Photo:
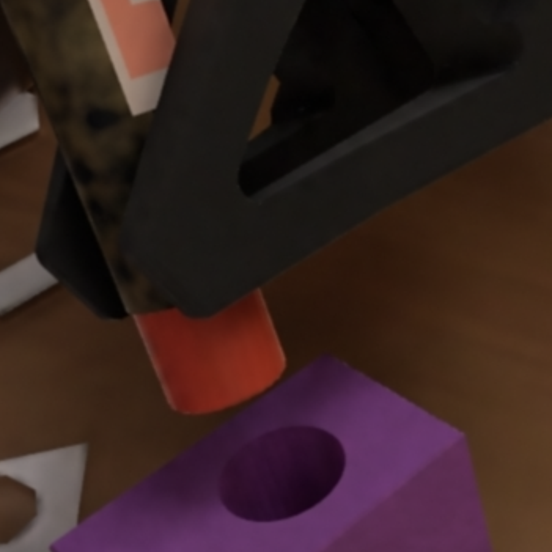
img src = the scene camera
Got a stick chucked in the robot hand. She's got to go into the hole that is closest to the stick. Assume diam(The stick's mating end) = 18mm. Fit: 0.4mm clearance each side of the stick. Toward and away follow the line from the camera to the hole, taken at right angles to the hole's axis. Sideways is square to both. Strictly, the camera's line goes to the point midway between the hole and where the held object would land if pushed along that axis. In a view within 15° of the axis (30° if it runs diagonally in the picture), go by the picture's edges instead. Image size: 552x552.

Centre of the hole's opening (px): (281,471)
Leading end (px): (230,387)
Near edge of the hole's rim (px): (299,514)
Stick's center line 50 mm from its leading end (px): (92,30)
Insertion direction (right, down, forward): [0.21, 0.80, 0.56]
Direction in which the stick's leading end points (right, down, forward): [0.30, 0.91, 0.28]
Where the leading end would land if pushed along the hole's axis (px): (258,458)
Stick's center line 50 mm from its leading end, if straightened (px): (93,46)

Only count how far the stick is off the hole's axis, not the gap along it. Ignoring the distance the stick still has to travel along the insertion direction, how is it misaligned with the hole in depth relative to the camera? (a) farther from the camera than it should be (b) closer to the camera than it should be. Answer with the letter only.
a

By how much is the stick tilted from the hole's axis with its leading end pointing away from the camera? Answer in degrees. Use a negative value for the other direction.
-18

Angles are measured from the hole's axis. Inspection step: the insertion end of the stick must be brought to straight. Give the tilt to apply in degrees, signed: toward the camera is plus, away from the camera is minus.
-18°
